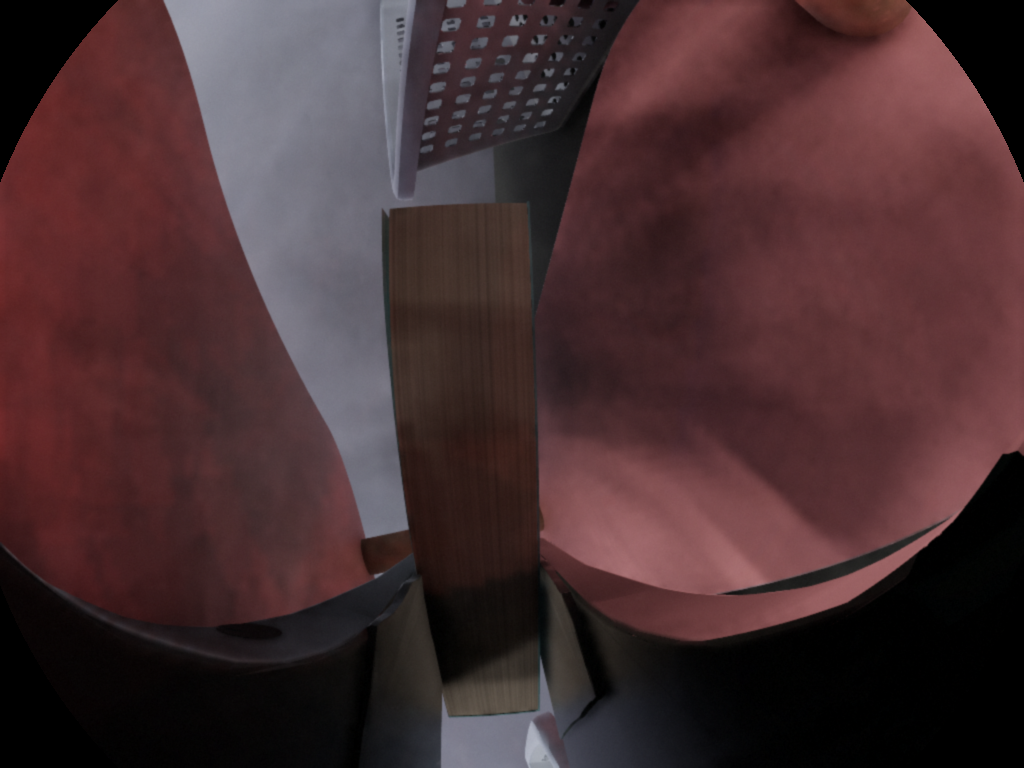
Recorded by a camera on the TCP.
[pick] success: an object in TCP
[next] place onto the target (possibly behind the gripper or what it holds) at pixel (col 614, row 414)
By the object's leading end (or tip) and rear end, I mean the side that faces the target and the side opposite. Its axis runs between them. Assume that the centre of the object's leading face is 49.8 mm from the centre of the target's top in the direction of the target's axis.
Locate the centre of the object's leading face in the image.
(500, 422)

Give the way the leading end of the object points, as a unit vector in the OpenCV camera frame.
[0.99, -0.05, 0.10]

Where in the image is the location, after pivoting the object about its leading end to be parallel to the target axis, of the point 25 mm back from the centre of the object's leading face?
(446, 434)

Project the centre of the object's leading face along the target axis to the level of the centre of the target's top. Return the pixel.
(595, 399)

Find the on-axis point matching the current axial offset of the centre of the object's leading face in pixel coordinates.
(513, 441)

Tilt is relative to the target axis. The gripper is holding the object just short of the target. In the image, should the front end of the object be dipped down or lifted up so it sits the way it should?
up

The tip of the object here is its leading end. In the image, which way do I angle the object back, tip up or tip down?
Tip up

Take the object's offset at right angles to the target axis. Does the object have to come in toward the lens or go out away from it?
in

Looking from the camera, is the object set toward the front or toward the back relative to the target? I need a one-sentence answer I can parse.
It is set toward the back.

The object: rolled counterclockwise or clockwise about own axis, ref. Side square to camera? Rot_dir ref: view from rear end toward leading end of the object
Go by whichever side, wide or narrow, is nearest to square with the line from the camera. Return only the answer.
clockwise

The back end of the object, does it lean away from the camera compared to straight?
Yes

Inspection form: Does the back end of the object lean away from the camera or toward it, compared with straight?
The back end leans 10° away from the camera.

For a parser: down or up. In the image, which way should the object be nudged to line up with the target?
down

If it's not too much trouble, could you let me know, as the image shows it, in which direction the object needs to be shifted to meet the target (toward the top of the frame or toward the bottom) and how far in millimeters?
Toward the bottom of the frame, 9.1 mm

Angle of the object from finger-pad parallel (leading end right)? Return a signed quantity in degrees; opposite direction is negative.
90
